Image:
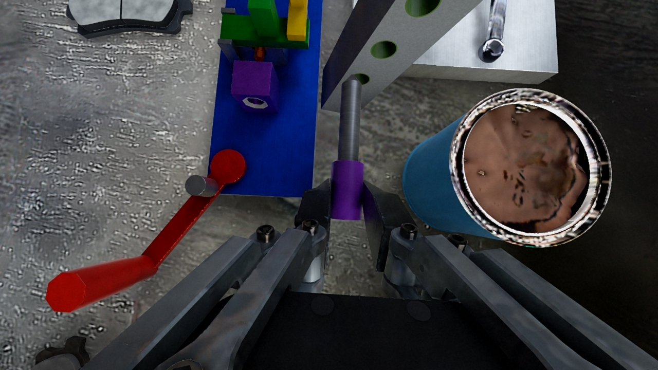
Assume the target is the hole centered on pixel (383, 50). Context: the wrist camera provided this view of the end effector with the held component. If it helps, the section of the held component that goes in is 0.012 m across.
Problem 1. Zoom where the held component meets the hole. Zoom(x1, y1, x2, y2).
zoom(280, 10, 440, 170)
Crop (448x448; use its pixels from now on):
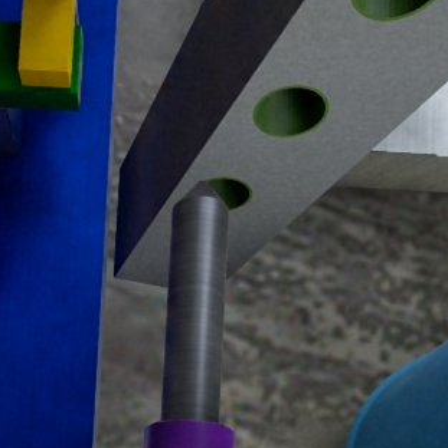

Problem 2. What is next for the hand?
Shift the held component 18.2 mm right and 2.8 mm away from the camera. Then guide it straight in.
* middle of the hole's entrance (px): (290, 112)
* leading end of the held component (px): (201, 183)
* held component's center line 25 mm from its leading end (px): (196, 296)
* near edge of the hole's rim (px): (293, 87)
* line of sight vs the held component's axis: 59°
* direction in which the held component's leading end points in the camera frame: [0.06, -0.99, 0.09]
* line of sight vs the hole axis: 53°
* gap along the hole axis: 17.1 mm
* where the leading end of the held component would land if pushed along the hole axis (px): (205, 108)
